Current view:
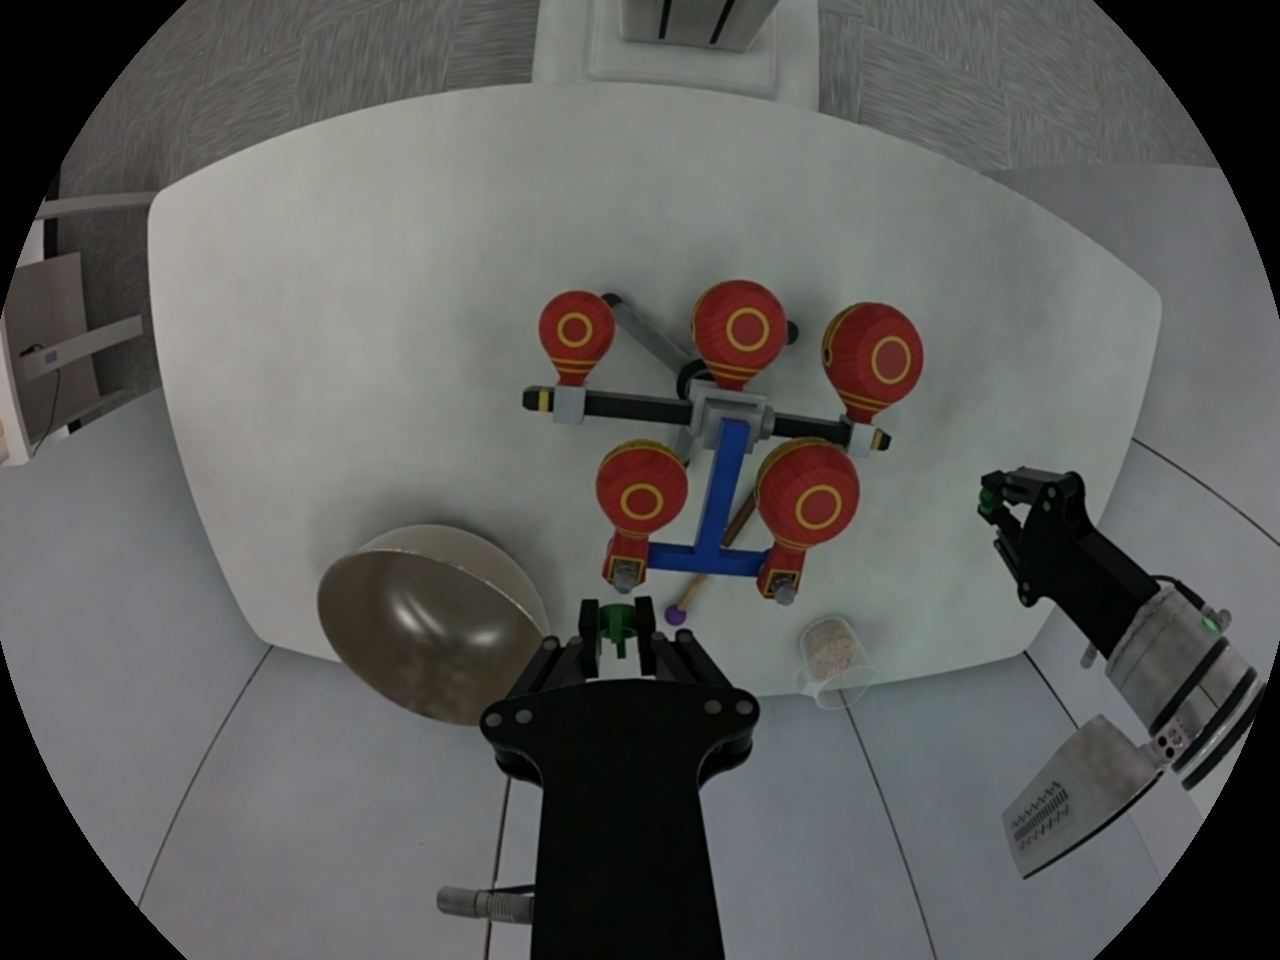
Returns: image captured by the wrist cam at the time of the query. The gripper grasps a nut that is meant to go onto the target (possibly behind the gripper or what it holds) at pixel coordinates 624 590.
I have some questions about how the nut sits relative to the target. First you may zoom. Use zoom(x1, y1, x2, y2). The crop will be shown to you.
zoom(560, 570, 660, 670)
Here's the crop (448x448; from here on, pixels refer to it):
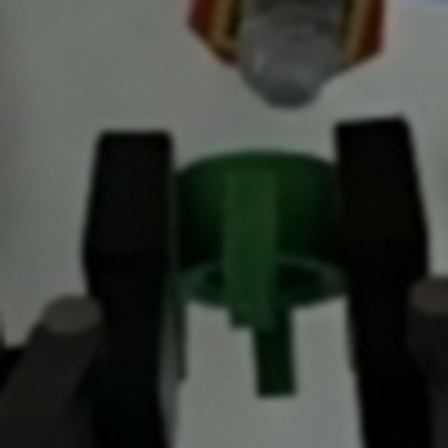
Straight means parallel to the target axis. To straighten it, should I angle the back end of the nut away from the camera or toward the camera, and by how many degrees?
Toward the camera, 26 degrees
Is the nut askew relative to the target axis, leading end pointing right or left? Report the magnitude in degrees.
Left, 2 deg
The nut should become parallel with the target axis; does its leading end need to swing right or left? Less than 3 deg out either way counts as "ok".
ok
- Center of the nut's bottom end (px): [260, 180]
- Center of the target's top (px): [289, 93]
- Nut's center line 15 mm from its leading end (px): [263, 326]
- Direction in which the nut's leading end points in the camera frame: [-0.04, -0.80, 0.60]
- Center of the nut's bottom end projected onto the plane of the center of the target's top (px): [261, 93]
